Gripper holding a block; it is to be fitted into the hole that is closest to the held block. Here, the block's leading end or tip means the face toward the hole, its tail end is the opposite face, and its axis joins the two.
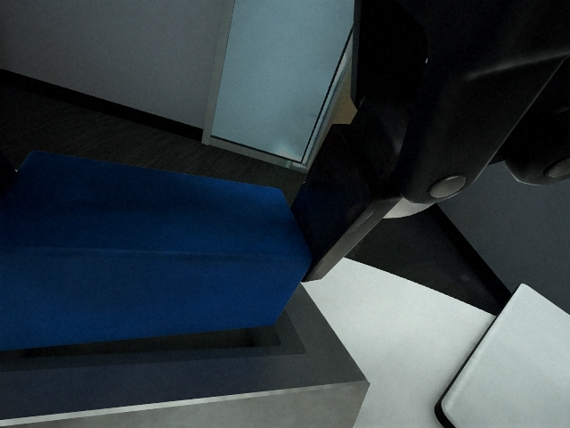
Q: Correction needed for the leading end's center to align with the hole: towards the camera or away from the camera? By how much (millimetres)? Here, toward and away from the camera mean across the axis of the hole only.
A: 0.5 mm away
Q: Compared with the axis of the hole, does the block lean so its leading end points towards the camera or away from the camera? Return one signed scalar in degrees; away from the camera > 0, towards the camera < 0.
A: +21
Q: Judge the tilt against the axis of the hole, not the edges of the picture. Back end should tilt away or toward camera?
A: away
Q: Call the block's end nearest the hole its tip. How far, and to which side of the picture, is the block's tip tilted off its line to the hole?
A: 2° to the left
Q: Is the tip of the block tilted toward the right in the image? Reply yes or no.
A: no
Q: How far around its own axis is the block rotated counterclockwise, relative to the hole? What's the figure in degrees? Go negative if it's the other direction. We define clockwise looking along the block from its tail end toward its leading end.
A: +6
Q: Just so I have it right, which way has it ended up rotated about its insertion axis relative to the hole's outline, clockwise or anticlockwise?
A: Anticlockwise
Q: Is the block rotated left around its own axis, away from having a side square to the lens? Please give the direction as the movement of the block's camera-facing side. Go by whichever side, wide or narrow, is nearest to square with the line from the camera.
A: No
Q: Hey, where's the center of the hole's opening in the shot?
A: [160, 307]
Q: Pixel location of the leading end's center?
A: [163, 287]
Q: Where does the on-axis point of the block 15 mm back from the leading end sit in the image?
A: [172, 249]
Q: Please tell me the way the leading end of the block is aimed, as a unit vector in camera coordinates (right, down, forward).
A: [-0.37, 0.76, 0.54]
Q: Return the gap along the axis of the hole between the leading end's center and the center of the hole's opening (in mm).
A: 6.6
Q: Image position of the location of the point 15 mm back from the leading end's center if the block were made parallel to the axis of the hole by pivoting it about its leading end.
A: [171, 237]
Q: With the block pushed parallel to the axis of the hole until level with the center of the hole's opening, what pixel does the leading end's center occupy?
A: [160, 308]
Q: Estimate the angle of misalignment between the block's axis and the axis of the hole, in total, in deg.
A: 21
